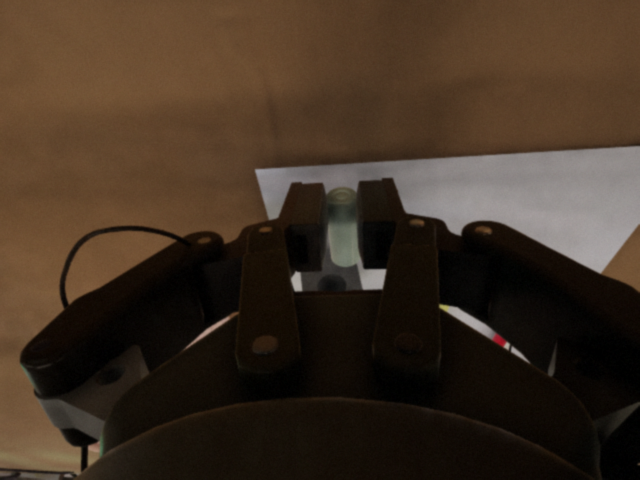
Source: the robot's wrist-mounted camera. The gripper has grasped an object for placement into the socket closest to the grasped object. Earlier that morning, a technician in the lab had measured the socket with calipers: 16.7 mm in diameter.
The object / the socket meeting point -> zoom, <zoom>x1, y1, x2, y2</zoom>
<zoom>270, 180, 410, 320</zoom>
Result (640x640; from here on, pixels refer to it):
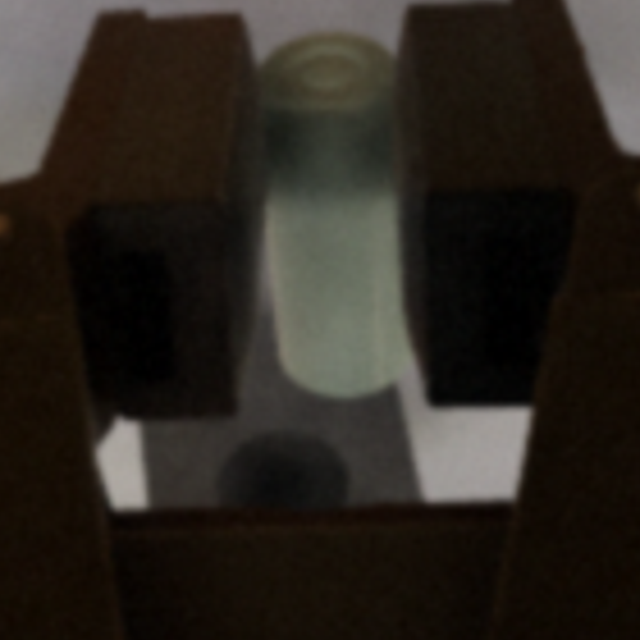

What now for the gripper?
Swing the object's back end 7 degrees toward the viewer, pivoting on its leading end. Move the object 9.0 mm to the left and 0.6 mm away from the viewer. Then push it straight in.

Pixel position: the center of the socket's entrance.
[282, 485]

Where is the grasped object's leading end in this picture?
[346, 350]

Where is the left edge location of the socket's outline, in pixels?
[215, 490]

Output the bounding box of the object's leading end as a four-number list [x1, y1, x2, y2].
[279, 305, 413, 399]

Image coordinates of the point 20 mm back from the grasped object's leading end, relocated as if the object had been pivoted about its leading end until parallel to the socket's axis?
[338, 231]

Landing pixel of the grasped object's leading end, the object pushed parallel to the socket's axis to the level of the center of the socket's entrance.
[354, 483]

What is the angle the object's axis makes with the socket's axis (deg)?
7
